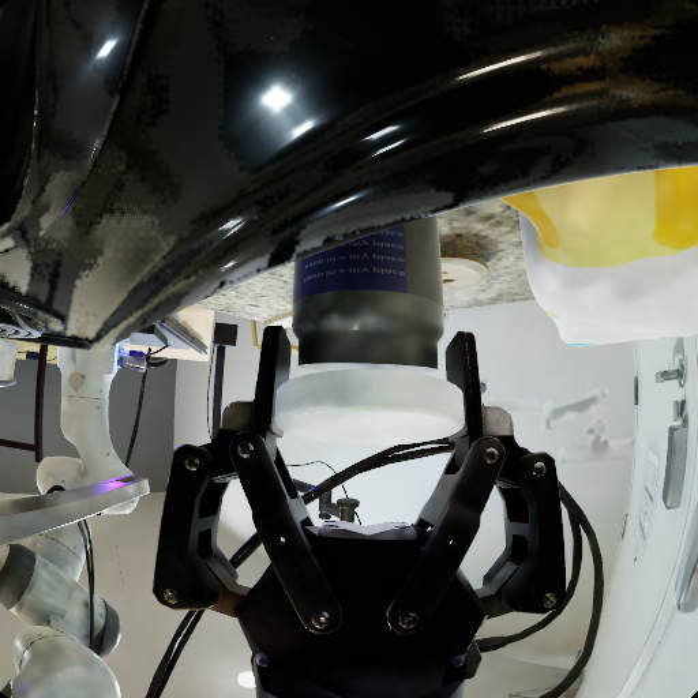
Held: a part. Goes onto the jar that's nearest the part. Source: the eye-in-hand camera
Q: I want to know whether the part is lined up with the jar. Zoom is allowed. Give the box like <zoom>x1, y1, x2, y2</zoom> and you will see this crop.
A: <zoom>190, 200, 550, 560</zoom>
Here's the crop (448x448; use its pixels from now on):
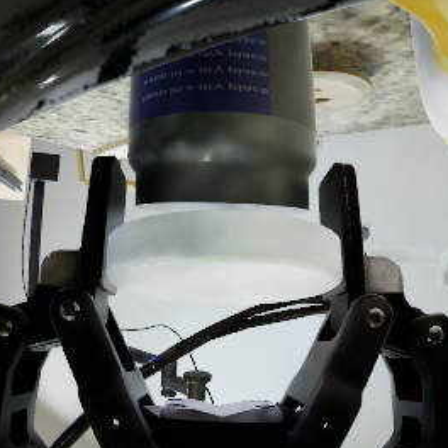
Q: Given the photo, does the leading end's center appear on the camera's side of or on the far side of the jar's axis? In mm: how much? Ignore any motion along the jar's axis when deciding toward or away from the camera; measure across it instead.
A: Hard to tell from this view: somewhere between 36.0 mm to the camera's side and 6.0 mm to the camera's side. A closer look or another angle would help.
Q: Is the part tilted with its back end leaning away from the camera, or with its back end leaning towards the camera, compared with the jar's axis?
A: towards
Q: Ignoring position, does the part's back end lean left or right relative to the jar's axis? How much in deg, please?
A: 0°
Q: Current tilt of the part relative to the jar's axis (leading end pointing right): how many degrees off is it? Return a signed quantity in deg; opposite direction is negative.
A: 0
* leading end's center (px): [224, 250]
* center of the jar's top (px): [222, 211]
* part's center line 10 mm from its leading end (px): [223, 284]
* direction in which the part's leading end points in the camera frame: [0.04, -0.91, 0.41]
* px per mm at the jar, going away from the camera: 0.2
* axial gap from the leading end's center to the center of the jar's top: 12.4 mm
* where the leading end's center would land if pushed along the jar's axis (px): [225, 206]
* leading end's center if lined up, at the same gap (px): [221, 249]
